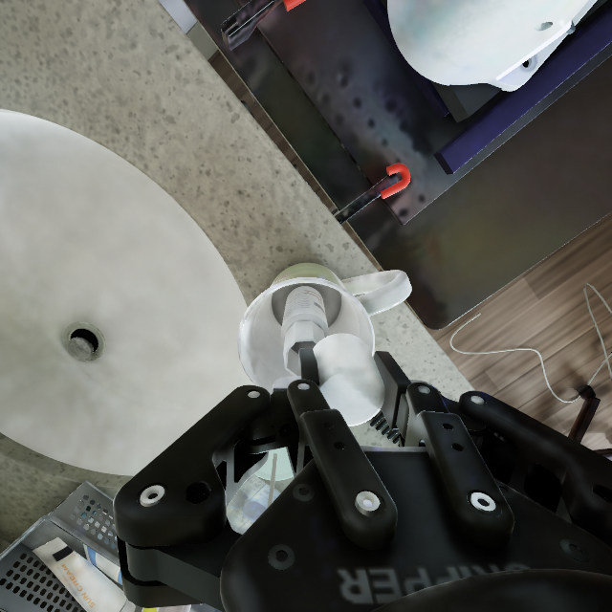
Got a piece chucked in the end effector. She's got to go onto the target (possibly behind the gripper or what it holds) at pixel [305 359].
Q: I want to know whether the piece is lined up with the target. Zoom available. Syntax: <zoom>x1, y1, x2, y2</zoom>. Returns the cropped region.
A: <zoom>260, 260, 420, 420</zoom>
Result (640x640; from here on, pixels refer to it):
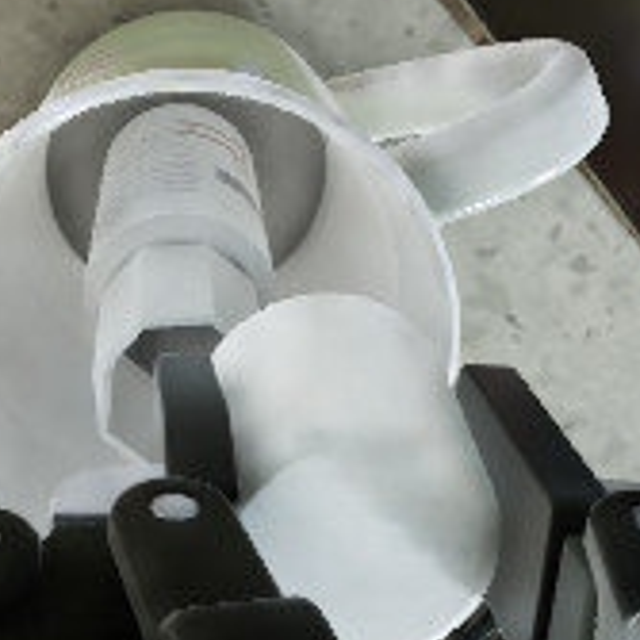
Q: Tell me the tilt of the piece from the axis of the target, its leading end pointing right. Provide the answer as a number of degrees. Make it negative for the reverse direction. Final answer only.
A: -1
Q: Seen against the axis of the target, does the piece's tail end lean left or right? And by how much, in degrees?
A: right, 1°
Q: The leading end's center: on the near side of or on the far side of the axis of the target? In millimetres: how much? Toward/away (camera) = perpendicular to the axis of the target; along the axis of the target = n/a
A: near side, 7.8 mm
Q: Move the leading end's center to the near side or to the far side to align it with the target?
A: far side
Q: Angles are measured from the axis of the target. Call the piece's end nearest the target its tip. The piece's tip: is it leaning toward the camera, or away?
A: toward
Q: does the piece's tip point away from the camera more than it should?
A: no
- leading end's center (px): (320, 402)
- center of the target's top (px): (182, 397)
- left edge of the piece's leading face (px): (196, 419)
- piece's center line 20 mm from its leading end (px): (342, 483)
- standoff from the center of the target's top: 22.7 mm
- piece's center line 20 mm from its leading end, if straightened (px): (338, 477)
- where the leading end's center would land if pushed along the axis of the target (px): (303, 334)
